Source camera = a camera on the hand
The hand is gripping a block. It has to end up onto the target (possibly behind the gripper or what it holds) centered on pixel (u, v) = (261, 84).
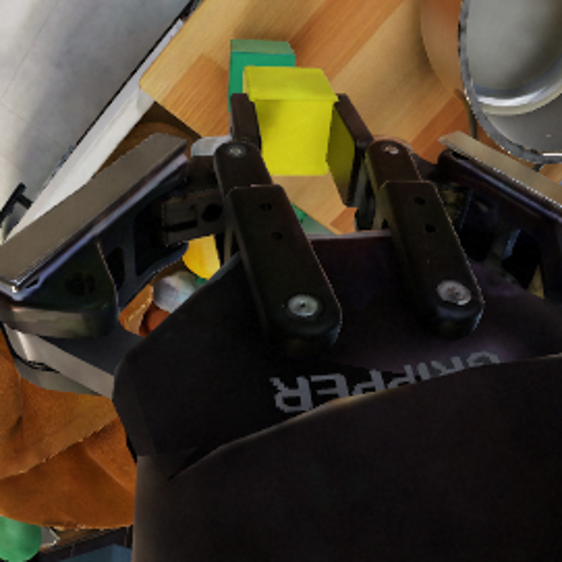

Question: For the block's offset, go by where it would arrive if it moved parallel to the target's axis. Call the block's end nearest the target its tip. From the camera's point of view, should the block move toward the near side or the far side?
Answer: Toward the far side.
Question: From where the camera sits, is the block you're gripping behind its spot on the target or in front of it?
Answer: In front
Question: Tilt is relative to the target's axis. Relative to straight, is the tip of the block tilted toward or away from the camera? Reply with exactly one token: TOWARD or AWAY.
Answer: TOWARD
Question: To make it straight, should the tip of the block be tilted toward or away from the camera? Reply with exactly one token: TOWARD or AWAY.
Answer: AWAY
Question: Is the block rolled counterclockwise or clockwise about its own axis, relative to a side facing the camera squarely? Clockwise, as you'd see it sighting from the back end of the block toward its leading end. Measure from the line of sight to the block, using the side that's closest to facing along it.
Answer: Clockwise
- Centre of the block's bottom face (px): (279, 102)
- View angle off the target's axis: 18°
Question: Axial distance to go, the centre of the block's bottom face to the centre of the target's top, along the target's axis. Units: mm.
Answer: Unclear at this size: probably 18 to 42 mm. A closer look would help.
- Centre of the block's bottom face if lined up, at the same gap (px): (268, 112)
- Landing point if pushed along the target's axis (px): (271, 75)
